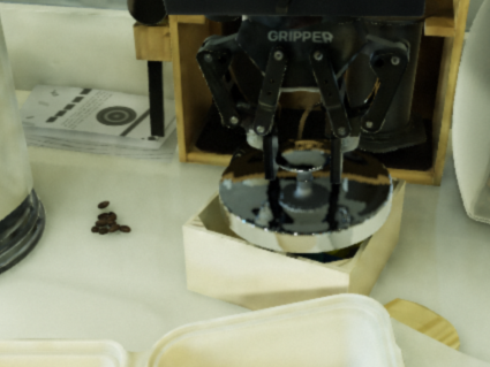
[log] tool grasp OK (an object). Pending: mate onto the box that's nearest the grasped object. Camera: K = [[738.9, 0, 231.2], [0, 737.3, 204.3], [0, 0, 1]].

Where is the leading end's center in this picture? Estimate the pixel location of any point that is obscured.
[304, 199]
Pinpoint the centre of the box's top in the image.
[298, 202]
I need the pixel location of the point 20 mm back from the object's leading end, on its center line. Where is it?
[304, 177]
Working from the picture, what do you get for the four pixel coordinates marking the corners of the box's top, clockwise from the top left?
[257, 145], [406, 179], [351, 275], [181, 226]
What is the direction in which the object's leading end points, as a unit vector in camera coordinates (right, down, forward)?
[0.07, 0.82, 0.57]
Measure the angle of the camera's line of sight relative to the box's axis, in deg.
56°
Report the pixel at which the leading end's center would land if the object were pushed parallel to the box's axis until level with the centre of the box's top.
[304, 211]
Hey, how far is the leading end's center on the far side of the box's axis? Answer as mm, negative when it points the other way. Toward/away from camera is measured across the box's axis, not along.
-12.3
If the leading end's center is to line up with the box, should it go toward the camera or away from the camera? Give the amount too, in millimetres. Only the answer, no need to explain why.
away, 12.3 mm
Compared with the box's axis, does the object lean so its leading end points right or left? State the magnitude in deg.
right, 3°
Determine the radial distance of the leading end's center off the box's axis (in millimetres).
13.2 mm
